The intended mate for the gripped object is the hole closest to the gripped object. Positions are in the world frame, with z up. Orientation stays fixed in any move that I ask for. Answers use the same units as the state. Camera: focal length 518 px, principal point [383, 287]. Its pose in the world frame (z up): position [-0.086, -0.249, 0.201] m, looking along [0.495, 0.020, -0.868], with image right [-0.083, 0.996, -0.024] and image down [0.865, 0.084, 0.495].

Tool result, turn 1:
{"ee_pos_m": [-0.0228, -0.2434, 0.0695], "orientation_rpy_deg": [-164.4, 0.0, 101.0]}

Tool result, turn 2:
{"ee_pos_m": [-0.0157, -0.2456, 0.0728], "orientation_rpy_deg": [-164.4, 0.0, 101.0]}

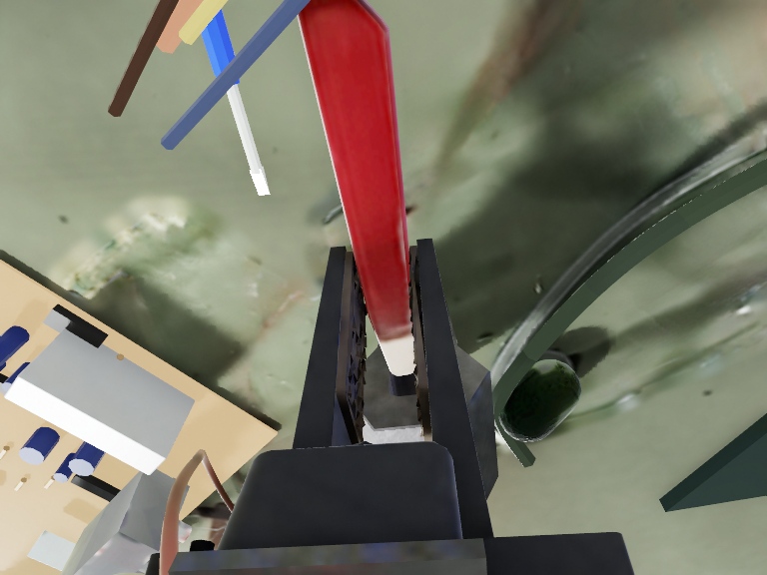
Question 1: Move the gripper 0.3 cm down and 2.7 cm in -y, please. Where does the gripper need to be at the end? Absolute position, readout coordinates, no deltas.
[-0.0157, -0.2726, 0.0698]
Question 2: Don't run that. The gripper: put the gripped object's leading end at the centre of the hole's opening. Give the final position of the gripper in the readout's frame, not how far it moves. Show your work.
Now at [-0.0157, -0.2456, 0.0728]
Move by [0.0053, 0.0036, -0.0005]
x: -0.0157 + 0.0053 = -0.0104
y: -0.2456 + 0.0036 = -0.2420
z: 0.0728 - 0.0005 = 0.0723
So: [-0.0104, -0.2420, 0.0723]
